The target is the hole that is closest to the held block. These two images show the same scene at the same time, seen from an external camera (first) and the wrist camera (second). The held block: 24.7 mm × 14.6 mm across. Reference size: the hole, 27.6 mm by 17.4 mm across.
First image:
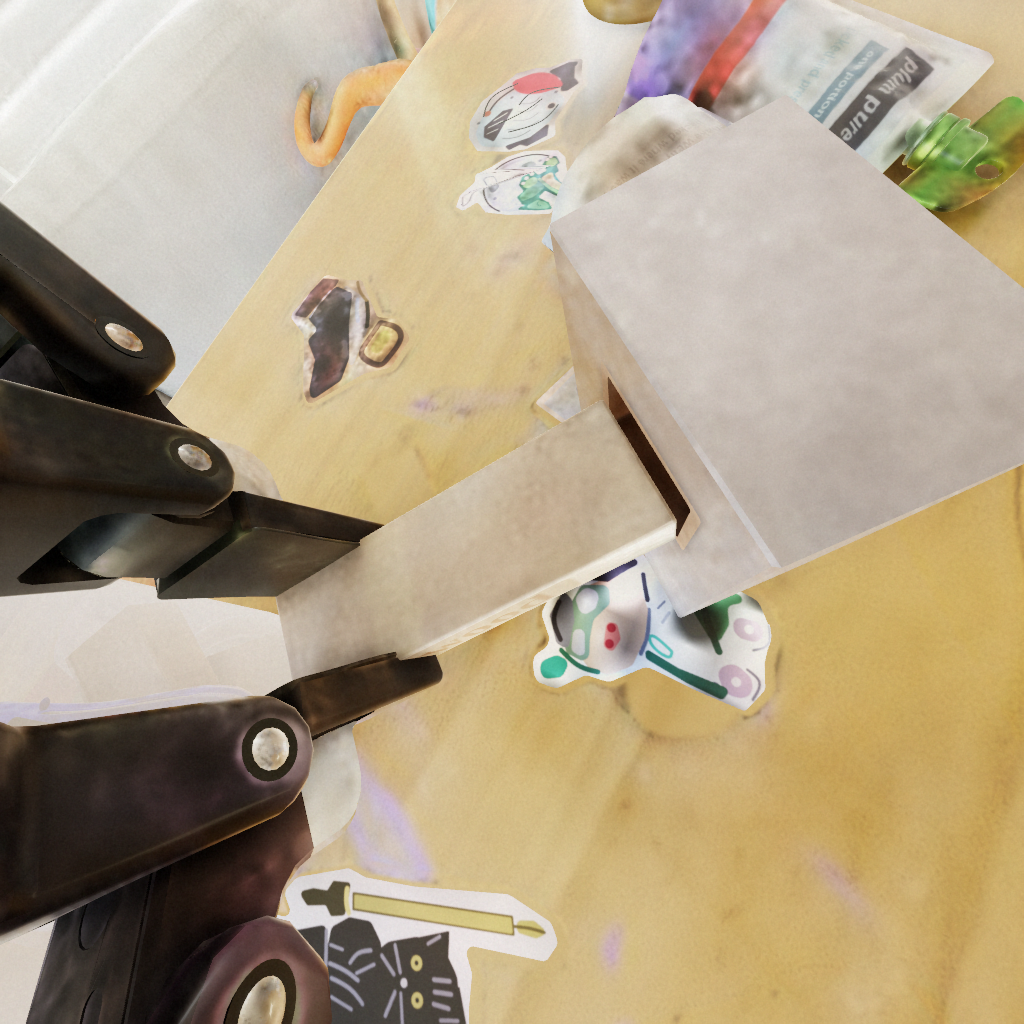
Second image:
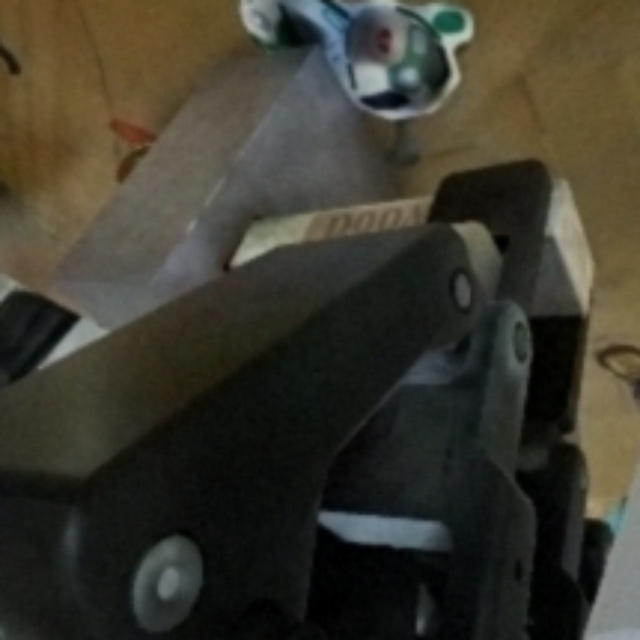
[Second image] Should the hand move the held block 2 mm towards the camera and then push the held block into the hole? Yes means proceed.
No. That move goes the wrong way. Swing the held block's tail end 6° down in the image and 4° towards the camera, pivoting on its leading end. Shift the held block 2 mm away from the camera. Then slide it straight in.
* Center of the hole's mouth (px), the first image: (643, 459)
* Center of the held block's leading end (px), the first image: (640, 469)
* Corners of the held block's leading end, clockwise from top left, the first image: (602, 396), (678, 521), (677, 538), (613, 431)
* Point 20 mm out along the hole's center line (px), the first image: (543, 507)
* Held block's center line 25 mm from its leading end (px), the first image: (518, 535)
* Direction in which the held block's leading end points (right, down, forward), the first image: [0.86, -0.47, -0.20]
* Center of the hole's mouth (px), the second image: (270, 276)
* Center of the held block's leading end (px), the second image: (268, 276)
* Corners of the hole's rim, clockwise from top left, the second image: (257, 213), (312, 283), (283, 336), (221, 268)
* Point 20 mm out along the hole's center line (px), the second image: (333, 279)
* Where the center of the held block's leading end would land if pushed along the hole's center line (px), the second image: (263, 275)
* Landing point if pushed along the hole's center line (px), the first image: (649, 465)
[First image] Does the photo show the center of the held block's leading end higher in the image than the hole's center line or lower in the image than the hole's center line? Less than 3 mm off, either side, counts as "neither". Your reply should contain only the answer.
neither
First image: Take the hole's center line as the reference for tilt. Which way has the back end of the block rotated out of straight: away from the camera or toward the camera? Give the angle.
Away from the camera, 6°
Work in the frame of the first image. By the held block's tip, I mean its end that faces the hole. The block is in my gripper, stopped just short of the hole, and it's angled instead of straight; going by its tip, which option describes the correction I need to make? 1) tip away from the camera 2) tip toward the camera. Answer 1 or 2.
1
